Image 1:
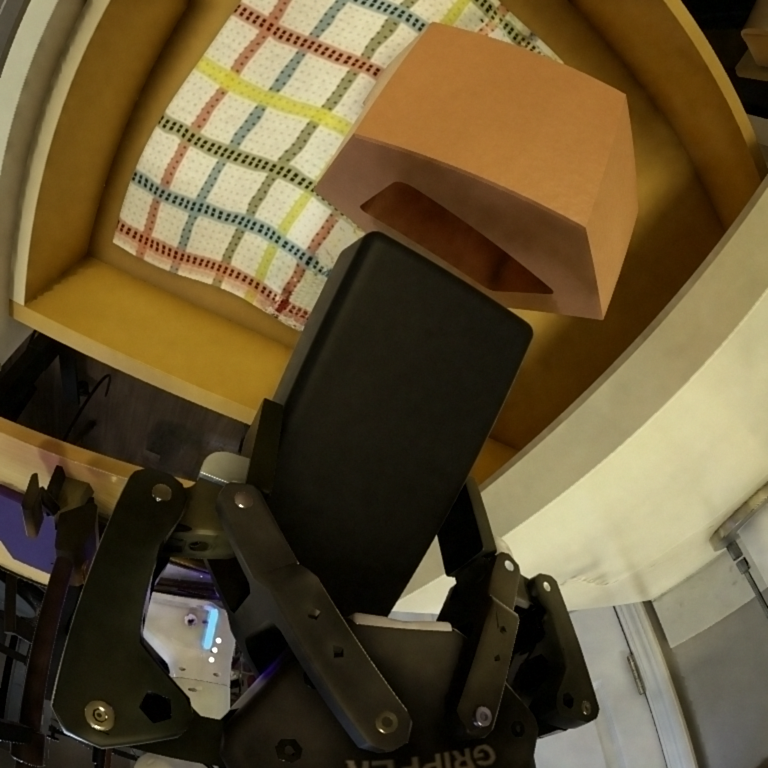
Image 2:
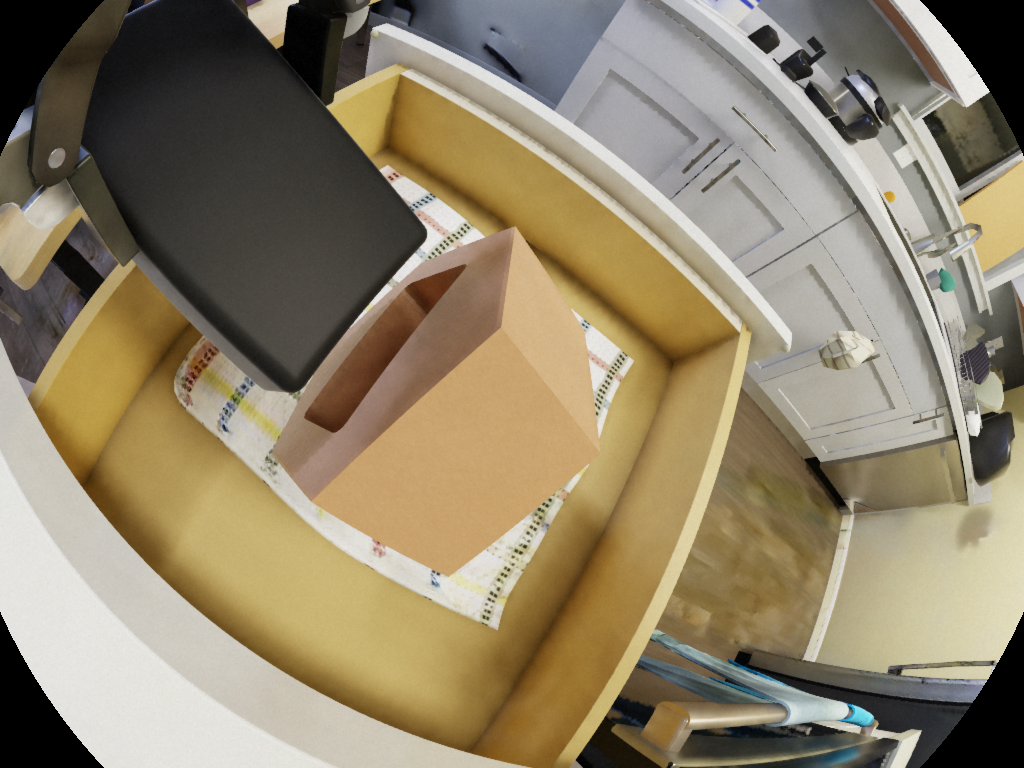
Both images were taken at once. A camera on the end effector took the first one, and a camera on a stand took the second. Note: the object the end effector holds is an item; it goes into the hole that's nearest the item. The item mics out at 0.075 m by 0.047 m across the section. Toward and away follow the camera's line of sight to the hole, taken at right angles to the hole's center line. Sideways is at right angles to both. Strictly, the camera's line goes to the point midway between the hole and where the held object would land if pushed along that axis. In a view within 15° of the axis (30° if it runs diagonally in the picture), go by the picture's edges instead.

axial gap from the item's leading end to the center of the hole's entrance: 16 mm
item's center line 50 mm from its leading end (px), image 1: (385, 397)
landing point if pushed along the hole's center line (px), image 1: (455, 248)
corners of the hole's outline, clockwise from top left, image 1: (356, 207), (399, 178), (558, 294), (489, 291)
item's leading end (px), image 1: (439, 282)
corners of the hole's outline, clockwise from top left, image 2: (407, 284), (471, 261), (337, 435), (301, 417)
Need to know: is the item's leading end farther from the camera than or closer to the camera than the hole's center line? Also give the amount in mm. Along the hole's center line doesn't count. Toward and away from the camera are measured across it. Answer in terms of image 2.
farther, 2 mm
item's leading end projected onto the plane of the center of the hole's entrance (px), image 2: (374, 344)
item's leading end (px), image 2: (345, 315)
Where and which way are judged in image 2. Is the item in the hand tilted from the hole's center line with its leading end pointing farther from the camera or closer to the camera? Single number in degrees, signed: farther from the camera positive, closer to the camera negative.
1
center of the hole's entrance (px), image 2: (378, 341)
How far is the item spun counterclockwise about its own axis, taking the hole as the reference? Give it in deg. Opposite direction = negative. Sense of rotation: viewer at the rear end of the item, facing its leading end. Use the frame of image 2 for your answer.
3
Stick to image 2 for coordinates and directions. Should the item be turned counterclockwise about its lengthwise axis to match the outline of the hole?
no
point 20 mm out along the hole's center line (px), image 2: (341, 304)
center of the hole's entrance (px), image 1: (455, 246)
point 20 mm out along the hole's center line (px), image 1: (435, 289)
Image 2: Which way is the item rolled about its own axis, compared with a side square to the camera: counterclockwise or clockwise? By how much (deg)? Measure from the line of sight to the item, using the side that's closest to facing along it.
counterclockwise, 21°
